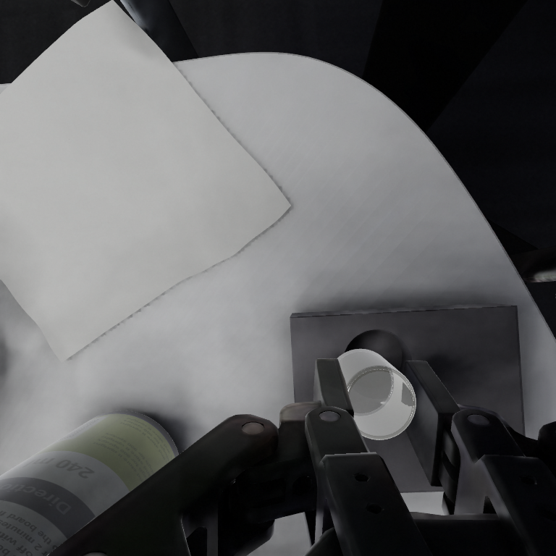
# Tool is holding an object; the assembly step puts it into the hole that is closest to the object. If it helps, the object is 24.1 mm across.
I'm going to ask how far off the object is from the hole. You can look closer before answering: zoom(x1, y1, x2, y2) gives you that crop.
zoom(250, 290, 450, 490)
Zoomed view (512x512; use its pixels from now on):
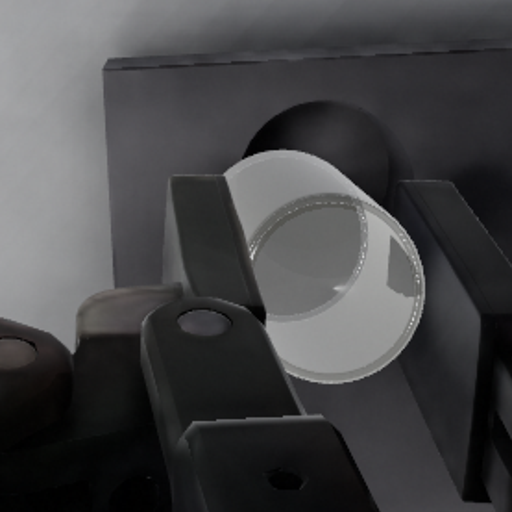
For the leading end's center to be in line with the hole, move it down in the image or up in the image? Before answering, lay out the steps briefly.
Leading end at (282, 235), hole at (325, 189)
Gap along the axis ≈ 2.1 mm
Pushed straight in, it lands at (281, 233)
Its miss has a component of 44.0 px down in the image
Scale that way ≈ 7.08 px/mm
Offset = 44.0 / 7.08 = 6.2 mm
Final answer: up
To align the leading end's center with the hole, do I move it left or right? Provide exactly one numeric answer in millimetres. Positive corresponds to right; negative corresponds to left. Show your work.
Leading end at (282, 235), hole at (325, 189)
Gap along the axis ≈ 2.1 mm
Pushed straight in, it lands at (281, 233)
Its miss has a component of 44.4 px left
Scale that way ≈ 7.09 px/mm
Offset = 44.4 / 7.09 = 6.3 mm
Final answer: 6.3
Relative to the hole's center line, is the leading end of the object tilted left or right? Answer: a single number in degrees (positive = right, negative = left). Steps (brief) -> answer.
Leading end at (282, 235)
30 mm back along its center line: (324, 281)
If it were straight, that would be at (308, 283)
The difference has a component of 16.0 px right
At about 8.54 px/mm, that's 16.0 / 8.54 = 1.9 mm
Its tail end leans asin(1.9 / 30) = 4° that way, so its leading end points left
Final answer: -4
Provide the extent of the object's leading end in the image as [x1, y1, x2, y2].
[197, 150, 367, 321]
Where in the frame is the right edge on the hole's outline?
(415, 190)
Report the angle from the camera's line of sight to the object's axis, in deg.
14 degrees
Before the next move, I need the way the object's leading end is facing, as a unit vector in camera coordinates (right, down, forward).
[0.00, 0.02, 1.00]
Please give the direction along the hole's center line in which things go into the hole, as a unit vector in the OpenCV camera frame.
[0.06, 0.02, 1.00]
